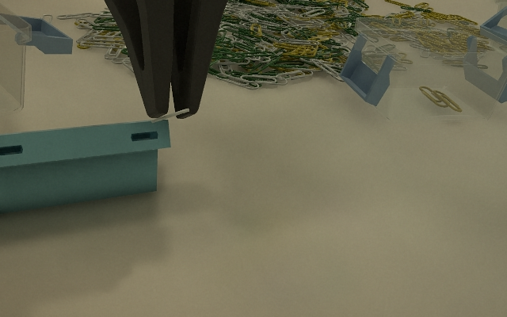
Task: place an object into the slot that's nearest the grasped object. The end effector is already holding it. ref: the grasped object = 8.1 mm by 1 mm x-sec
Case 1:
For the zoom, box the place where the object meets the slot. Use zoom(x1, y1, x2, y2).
zoom(80, 70, 190, 180)
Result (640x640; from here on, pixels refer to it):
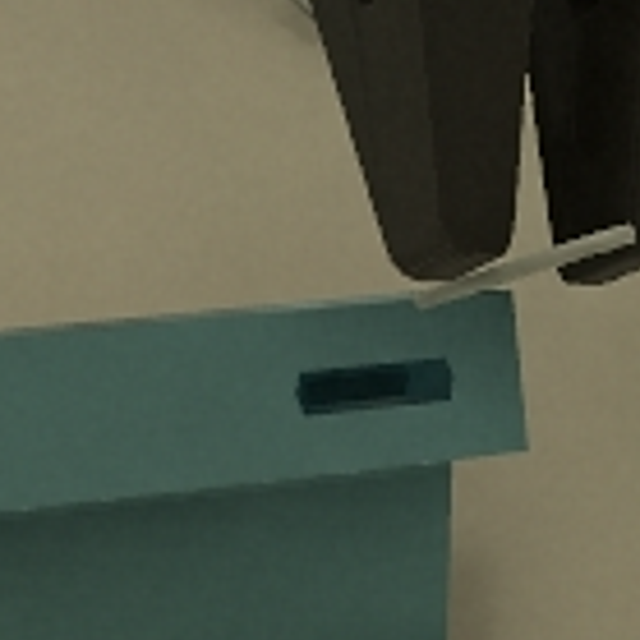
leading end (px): (458, 289)
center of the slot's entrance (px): (375, 386)
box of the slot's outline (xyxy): [296, 358, 453, 415]
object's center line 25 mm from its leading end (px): (580, 248)
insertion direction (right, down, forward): [-0.42, -0.06, 0.91]
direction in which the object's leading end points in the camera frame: [-0.41, 0.03, 0.91]
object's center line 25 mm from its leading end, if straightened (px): (583, 289)
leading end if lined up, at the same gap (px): (380, 387)

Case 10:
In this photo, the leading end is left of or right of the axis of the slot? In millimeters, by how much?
right, 4.9 mm

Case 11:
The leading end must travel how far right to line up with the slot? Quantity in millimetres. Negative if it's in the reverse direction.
-4.9

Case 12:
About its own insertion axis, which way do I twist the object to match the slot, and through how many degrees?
Clockwise, through 12 degrees.

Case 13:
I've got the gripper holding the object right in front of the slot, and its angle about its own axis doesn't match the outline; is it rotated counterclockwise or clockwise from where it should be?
It's rotated 12° counterclockwise from where it should be.

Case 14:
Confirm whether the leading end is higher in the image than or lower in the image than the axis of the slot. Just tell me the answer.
higher

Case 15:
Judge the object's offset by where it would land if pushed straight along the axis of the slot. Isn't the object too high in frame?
Yes

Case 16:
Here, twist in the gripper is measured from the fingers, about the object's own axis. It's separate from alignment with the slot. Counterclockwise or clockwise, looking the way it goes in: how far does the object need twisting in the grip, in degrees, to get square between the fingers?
clockwise, 18 degrees

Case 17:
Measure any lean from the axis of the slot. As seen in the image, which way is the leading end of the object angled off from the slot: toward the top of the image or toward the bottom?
bottom
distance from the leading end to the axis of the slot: 7.6 mm
